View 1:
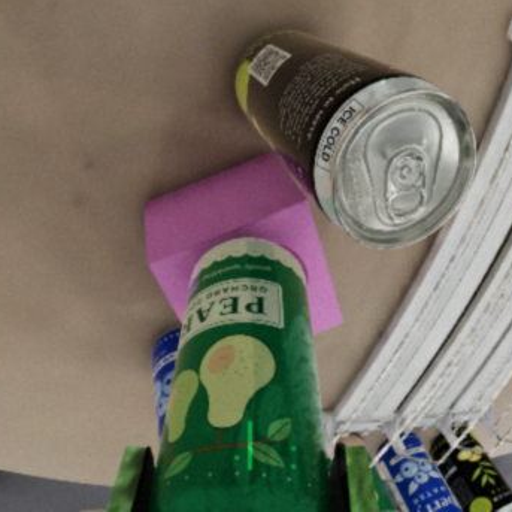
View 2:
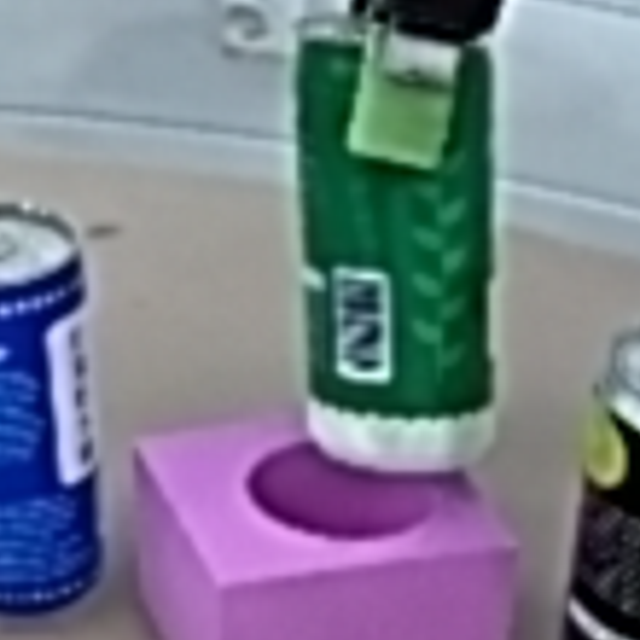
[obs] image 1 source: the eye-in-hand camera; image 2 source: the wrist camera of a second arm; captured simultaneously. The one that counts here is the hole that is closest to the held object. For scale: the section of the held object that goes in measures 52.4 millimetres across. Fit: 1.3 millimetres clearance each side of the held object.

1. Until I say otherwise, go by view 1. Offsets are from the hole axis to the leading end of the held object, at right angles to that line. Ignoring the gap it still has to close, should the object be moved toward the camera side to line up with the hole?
No
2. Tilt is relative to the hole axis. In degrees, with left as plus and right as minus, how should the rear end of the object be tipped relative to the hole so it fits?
-14°
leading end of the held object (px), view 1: [248, 278]
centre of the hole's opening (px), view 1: [256, 289]
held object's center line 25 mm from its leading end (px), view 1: [247, 314]
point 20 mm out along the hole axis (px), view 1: [266, 313]
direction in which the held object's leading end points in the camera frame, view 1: [0.06, -0.40, 0.92]
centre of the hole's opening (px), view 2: [342, 488]
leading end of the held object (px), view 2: [401, 446]
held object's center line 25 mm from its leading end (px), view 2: [401, 370]
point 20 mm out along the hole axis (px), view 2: [344, 434]
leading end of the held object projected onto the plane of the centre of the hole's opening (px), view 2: [399, 478]
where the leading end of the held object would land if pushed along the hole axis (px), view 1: [242, 264]
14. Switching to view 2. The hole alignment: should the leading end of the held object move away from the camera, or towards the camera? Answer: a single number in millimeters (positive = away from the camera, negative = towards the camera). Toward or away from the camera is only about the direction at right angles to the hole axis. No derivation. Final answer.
-8.1
